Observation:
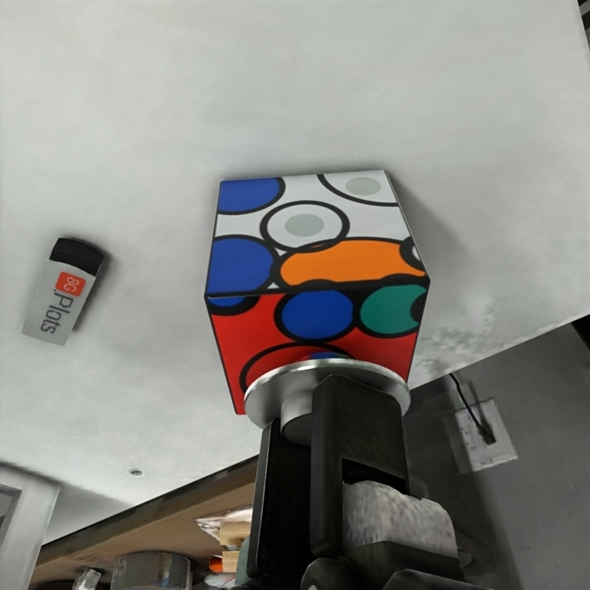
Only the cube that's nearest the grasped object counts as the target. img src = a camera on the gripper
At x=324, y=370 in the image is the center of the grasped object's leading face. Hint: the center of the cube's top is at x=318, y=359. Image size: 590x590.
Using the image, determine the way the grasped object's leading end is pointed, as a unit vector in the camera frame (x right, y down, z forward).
[-0.01, -0.76, 0.65]

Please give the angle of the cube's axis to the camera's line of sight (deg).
52.9

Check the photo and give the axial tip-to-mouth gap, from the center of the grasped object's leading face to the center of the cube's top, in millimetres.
3.5

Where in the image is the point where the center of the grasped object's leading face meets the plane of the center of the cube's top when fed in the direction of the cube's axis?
x=323, y=360

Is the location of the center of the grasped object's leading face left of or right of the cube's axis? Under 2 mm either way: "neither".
neither

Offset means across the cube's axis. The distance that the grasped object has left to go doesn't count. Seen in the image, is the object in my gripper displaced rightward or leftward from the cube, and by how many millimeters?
Rightward, 1.2 mm

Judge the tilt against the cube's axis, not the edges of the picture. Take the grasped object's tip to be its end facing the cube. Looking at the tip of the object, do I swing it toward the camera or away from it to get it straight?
Away

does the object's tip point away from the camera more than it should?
no

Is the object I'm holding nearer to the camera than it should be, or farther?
It's farther than it should be.

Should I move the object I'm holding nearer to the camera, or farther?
I should move it nearer.

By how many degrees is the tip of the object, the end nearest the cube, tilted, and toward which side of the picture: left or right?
2.8° to the right

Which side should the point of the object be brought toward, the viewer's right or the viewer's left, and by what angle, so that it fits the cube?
The viewer's left, 2.8°
